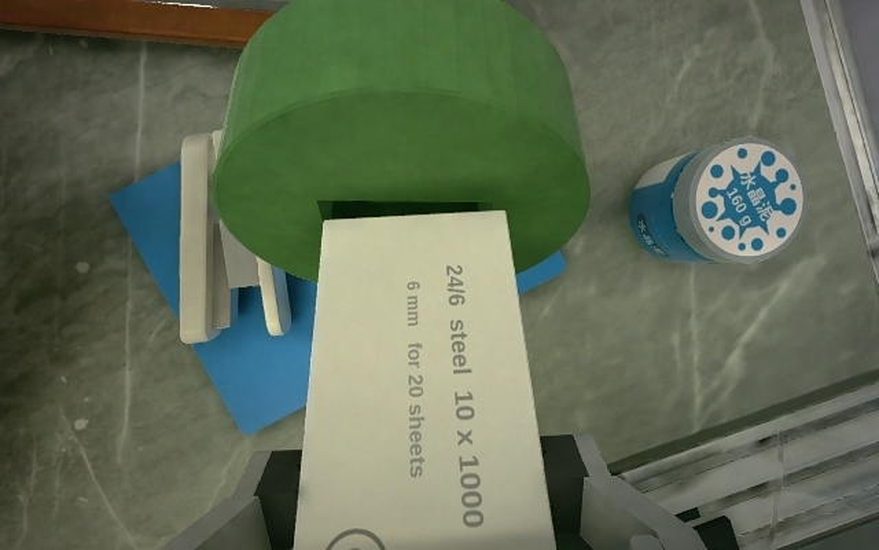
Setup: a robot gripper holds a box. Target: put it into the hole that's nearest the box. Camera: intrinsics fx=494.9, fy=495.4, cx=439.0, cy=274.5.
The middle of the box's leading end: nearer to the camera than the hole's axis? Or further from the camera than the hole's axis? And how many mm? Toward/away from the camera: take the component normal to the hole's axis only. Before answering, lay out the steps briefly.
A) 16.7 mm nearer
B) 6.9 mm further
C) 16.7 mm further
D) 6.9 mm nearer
Leading end at (417, 241), hole at (406, 225)
Gap along the axis ≈ 10.6 mm
Pushed straight in, it lands at (417, 215)
Its miss has a component of 10.1 px nearer to the camera
Scale that way ≈ 1.47 px/mm
Offset = 10.1 / 1.47 = 6.9 mm
Answer: D

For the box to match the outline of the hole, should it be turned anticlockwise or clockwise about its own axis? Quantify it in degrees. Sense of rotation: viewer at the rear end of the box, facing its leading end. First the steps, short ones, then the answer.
Across its leading end, its midline runs from (333, 246) to (502, 237)
Matched to the hole, that would run from (331, 241) to (501, 241)
So it's rolled about 5° anticlockwise
Answer: 5 degrees clockwise

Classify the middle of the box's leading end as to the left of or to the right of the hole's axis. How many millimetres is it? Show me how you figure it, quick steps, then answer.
Leading end at (417, 241), hole at (406, 225)
Gap along the axis ≈ 10.6 mm
Pushed straight in, it lands at (417, 215)
Its miss has a component of 11.3 px to the right
Scale that way ≈ 2.77 px/mm
Offset = 11.3 / 2.77 = 4.1 mm
Answer: 4.1 mm right

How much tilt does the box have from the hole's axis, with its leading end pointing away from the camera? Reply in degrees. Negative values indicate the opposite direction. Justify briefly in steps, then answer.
If it were straight, the box would be seen about 61° from end-on
It's seen about 55° from end-on
Its rear end leans 61 - 55 = 6° nearer to the camera, so its leading end points further from the camera
Answer: 6

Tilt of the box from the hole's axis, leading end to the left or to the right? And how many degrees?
1 degree left

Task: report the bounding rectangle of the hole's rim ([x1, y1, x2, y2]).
[316, 200, 493, 247]

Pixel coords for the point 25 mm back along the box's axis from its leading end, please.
(419, 305)

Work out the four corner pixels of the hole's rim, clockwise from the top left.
(316, 200), (493, 202), (480, 247), (329, 246)

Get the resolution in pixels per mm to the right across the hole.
2.7

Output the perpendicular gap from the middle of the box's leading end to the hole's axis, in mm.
8.0
